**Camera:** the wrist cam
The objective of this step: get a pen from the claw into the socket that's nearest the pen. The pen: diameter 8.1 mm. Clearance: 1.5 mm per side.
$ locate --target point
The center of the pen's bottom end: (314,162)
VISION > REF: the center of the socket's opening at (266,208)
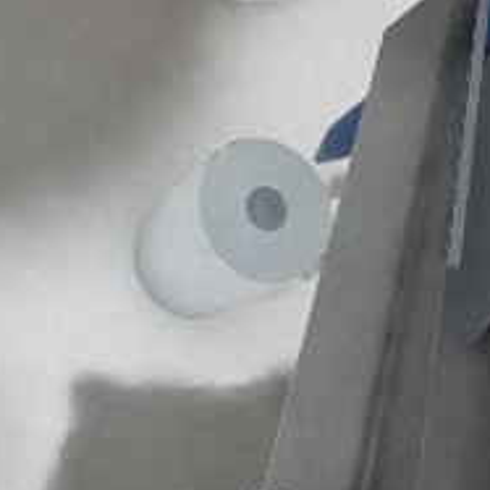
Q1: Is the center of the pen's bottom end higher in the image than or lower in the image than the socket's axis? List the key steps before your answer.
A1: Leading end at (314,162), socket at (266,208)
Gap along the axis ≈ 28.7 mm
Pushed straight in, it lands at (260,197)
Its miss has a component of 9.9 px toward the top of the picture
Scale that way ≈ 3.93 px/mm
Offset = 9.9 / 3.93 = 2.5 mm
Answer: Higher
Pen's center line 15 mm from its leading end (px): (348,135)
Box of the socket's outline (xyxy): [246, 186, 287, 231]
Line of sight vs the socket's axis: 30°
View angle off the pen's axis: 37°
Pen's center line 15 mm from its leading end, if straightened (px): (348,140)
